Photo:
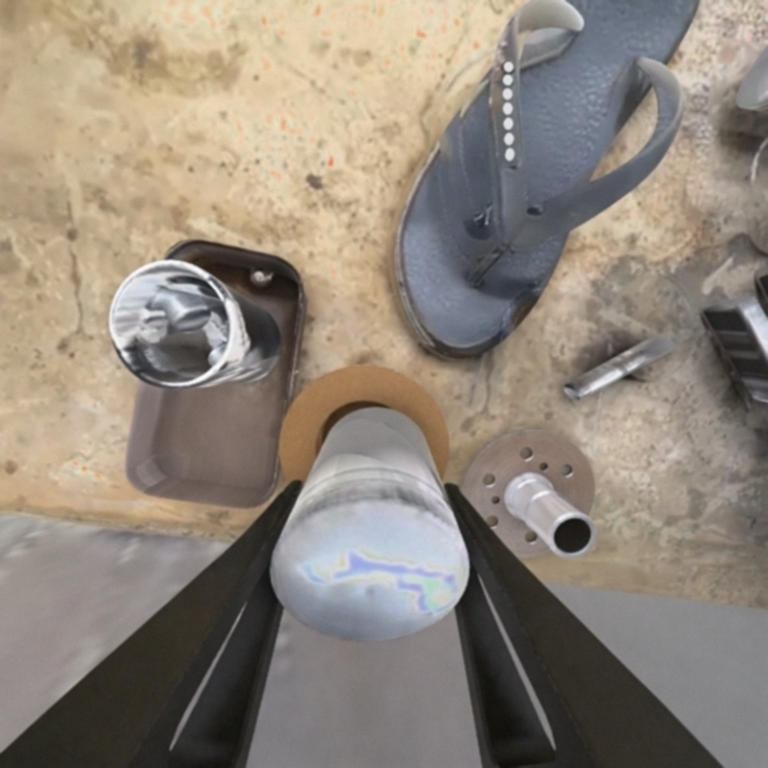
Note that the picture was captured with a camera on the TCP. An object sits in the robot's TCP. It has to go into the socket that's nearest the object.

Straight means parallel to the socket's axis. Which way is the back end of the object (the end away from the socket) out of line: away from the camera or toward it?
Away from the camera

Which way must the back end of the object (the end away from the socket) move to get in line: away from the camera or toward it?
Toward it

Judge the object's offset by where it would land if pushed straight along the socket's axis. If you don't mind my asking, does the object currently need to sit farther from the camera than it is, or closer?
farther

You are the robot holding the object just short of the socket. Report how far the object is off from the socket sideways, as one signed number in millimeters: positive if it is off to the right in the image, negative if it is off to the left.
+7 mm

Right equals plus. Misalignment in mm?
7 mm

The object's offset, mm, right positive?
7 mm
